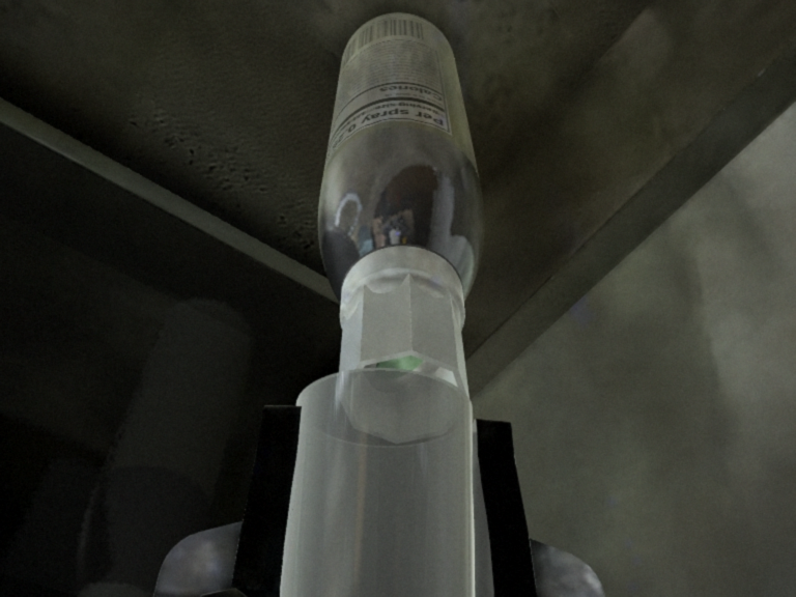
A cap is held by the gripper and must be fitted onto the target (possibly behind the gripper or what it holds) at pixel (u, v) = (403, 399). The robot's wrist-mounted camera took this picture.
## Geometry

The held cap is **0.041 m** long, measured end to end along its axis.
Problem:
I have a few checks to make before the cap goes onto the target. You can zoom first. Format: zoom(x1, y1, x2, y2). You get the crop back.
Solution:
zoom(190, 147, 640, 597)
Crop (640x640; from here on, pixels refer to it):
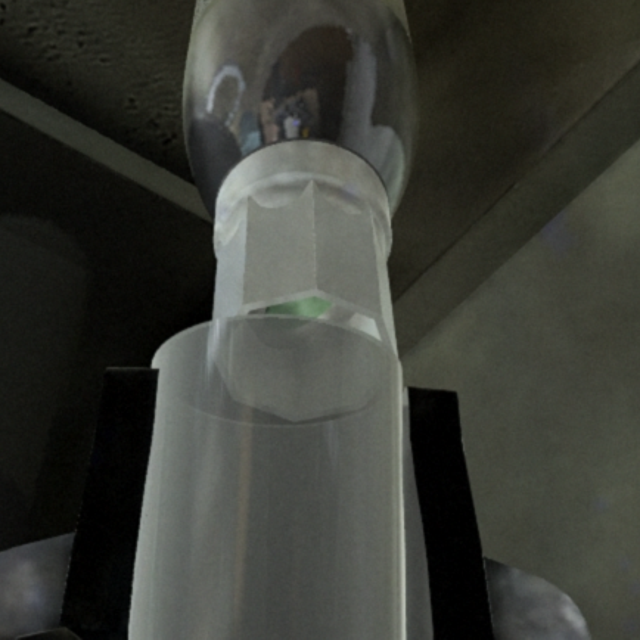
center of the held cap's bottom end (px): (277, 376)
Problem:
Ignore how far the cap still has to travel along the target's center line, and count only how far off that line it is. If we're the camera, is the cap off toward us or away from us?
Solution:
toward us
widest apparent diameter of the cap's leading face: 251 px
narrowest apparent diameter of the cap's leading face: 113 px
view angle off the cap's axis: 64 degrees
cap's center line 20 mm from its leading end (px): (272, 514)
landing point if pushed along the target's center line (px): (277, 315)
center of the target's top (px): (304, 358)
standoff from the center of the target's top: 12.7 mm
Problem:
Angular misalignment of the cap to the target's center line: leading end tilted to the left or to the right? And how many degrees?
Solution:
right, 2 degrees
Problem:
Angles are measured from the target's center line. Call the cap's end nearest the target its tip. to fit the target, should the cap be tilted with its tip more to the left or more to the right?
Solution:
left
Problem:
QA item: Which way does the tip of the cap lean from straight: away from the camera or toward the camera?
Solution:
The tip leans 17° toward the camera.
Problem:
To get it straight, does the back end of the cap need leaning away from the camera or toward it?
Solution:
Toward the camera
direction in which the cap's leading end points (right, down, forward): [0.02, -0.81, 0.58]
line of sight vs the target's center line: 46 degrees
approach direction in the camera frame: [-0.01, -0.61, 0.79]
